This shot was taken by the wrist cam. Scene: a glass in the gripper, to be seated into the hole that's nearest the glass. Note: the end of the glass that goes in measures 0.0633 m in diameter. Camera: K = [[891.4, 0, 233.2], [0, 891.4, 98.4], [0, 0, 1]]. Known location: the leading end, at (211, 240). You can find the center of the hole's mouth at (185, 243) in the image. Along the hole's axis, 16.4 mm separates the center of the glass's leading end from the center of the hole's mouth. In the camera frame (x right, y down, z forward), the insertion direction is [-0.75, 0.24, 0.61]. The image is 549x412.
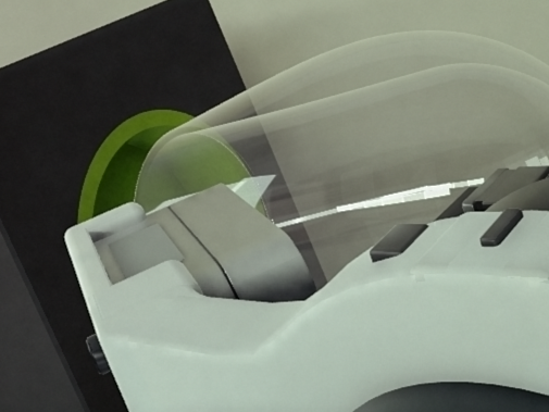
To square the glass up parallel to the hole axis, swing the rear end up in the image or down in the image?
down
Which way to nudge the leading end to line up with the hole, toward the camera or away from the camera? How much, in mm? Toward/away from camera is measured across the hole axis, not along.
away, 8.1 mm
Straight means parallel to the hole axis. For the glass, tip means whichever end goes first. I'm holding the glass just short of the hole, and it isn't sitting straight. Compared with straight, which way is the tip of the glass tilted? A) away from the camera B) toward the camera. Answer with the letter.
B
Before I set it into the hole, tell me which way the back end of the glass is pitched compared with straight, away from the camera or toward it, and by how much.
Away from the camera by 5.2°
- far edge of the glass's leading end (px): (273, 228)
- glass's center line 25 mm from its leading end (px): (296, 219)
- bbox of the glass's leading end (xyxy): [131, 126, 277, 361]
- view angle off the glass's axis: 53.7 deg
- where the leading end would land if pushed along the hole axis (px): (164, 249)
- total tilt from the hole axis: 5.6 deg
